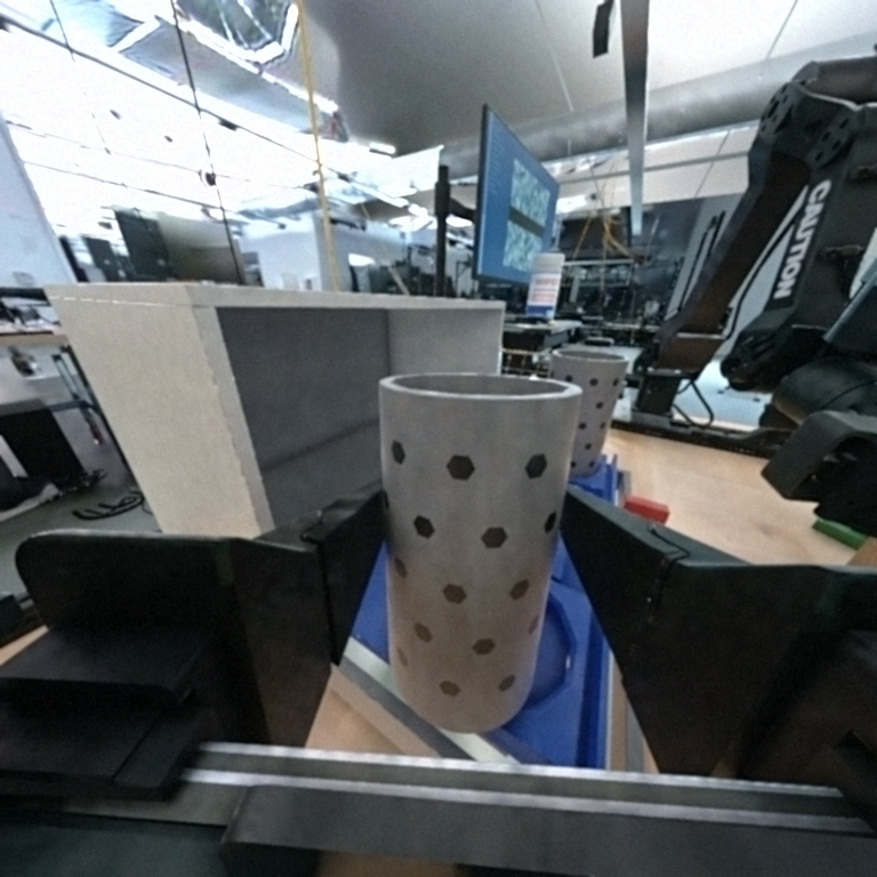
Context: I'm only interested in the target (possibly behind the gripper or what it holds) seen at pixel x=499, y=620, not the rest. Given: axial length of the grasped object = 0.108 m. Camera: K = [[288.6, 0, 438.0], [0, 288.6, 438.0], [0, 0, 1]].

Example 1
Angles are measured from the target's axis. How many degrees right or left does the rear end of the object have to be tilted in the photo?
2° right.

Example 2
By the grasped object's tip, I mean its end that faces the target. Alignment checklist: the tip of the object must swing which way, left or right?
left

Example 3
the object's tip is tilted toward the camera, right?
yes

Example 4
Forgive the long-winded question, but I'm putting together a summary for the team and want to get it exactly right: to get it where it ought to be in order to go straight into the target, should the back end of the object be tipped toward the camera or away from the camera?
Toward

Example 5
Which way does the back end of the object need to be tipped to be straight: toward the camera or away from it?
The back end needs to be tipped toward the camera.

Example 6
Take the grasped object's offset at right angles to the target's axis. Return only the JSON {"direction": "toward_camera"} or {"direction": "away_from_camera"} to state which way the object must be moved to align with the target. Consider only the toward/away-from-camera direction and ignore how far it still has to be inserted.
{"direction": "away_from_camera"}

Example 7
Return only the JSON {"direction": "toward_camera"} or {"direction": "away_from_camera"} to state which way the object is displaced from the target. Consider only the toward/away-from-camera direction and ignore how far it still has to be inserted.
{"direction": "toward_camera"}

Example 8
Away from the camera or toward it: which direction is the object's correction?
Away from the camera.

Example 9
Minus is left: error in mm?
-15.0 mm

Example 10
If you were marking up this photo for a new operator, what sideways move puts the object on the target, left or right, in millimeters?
Right, 15.0 mm
